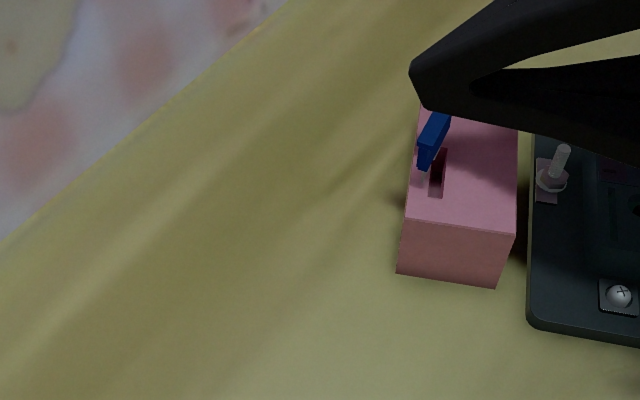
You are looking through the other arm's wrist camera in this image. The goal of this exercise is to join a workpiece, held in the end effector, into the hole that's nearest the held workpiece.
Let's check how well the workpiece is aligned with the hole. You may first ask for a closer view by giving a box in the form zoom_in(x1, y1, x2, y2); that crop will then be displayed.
zoom_in(360, 90, 500, 230)
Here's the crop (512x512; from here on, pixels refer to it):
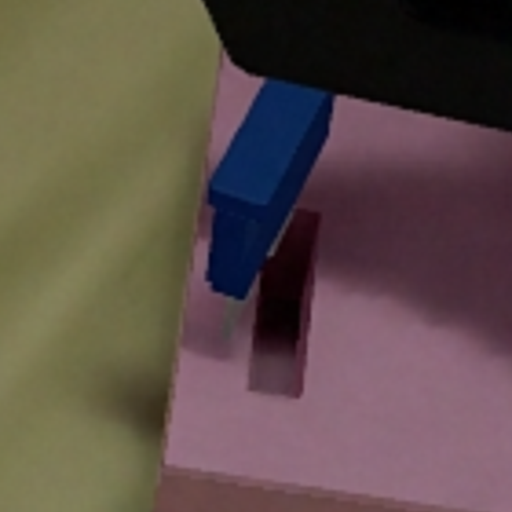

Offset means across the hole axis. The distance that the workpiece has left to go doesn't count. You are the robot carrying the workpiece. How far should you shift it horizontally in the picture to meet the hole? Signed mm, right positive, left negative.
+2 mm
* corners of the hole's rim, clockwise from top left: (268, 204), (321, 212), (302, 399), (246, 390)
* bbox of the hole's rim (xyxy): [246, 204, 321, 399]
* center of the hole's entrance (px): (284, 299)
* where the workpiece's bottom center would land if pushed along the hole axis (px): (257, 276)

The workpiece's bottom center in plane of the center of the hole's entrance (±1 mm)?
yes

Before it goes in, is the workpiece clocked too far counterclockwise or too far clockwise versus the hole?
clockwise
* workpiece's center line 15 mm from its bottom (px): (278, 138)
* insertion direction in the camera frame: [0.00, 0.61, 0.79]
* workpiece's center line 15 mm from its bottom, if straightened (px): (283, 139)
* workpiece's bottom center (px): (257, 275)

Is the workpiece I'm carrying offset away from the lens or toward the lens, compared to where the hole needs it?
It's offset away from the lens.

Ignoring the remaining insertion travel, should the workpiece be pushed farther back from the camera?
No.
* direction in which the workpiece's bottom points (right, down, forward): [0.02, 0.61, 0.79]
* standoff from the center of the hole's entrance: 0 mm
